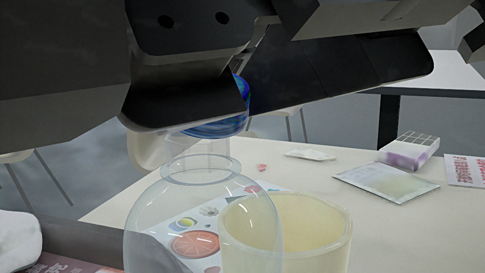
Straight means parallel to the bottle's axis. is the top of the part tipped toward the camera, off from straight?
yes
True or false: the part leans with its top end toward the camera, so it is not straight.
True
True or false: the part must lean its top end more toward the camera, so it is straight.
False
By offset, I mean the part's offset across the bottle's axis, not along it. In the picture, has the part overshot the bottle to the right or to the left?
It has overshot to the right.
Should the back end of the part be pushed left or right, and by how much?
Left, 7°
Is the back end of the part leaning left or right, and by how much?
Right, 7°
